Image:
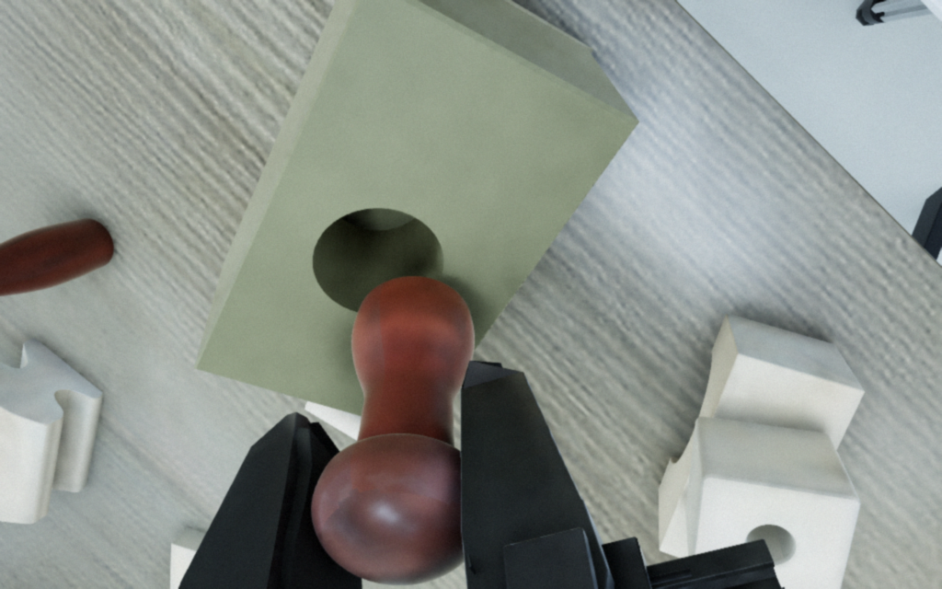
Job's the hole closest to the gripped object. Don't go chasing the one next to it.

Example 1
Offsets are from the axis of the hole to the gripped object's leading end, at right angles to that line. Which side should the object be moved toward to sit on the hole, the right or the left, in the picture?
left

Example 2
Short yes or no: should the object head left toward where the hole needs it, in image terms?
Yes

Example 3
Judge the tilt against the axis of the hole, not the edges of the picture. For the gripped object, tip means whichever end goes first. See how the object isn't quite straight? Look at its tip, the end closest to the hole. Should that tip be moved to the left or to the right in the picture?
Left

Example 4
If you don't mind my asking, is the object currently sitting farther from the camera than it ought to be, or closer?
farther
